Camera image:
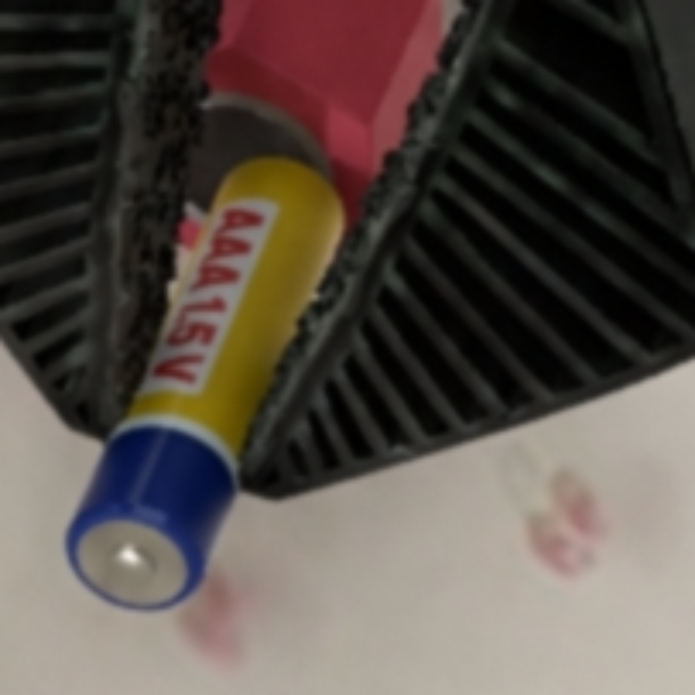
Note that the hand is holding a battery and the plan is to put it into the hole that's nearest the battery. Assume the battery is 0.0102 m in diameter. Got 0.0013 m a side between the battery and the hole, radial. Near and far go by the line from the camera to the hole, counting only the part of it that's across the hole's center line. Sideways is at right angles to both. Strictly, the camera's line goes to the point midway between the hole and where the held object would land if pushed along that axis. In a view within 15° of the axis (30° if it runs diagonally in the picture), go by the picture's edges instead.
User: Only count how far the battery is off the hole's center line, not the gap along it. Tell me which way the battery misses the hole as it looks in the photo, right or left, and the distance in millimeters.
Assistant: Right, 4.3 millimeters
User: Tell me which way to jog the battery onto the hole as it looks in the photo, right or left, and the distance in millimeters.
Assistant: Left, 4.3 millimeters
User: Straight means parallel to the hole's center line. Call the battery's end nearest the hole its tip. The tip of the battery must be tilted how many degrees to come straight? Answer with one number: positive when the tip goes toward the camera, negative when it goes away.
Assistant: +4°
